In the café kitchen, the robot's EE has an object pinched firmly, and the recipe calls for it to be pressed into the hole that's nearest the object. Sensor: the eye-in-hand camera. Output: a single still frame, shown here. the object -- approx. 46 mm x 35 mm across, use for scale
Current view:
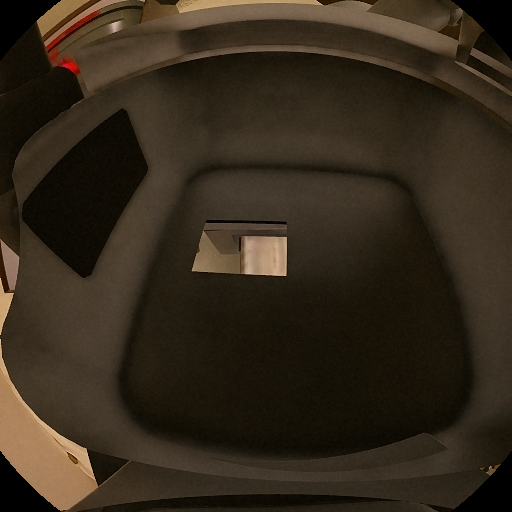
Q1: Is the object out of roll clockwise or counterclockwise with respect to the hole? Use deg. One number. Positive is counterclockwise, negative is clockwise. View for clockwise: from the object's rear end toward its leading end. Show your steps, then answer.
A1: Across its leading end, its midline runs from (240, 245) to (303, 246)
Matched to the hole, that would run from (241, 246) to (304, 244)
So it's rolled about 8° clockwise
Answer: -8
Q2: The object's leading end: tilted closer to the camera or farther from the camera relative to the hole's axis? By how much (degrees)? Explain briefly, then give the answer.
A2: If it were straight, the object would be seen about 71° from end-on
It's seen about 71° from end-on
Its rear end leans 71 - 71 = 0°
Answer: 0°
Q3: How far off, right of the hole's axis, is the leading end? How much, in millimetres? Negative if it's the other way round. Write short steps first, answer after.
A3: Leading end at (272, 245), hole at (268, 243)
Gap along the axis ≈ 2.7 mm
Pushed straight in, it lands at (272, 242)
Its miss has a component of 4.5 px right
Scale that way ≈ 1.37 px/mm
Offset = 4.5 / 1.37 = 3.3 mm
Answer: 3.3
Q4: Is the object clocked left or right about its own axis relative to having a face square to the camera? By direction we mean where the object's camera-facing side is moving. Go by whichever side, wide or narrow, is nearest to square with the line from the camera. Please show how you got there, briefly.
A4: Across its leading end, its midline runs from (240, 245) to (303, 246)
Square to the camera, that would run from (241, 246) to (304, 244)
So it's rolled about 10° right
Answer: Right
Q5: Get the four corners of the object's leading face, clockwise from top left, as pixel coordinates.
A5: (241, 236), (311, 238), (297, 253), (240, 252)
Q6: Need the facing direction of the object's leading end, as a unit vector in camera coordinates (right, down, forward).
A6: [-0.01, -0.96, 0.28]
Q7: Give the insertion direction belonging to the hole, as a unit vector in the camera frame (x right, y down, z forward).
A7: [0.00, -0.96, 0.28]
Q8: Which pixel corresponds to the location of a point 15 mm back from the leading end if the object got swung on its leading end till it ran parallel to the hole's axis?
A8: (273, 265)
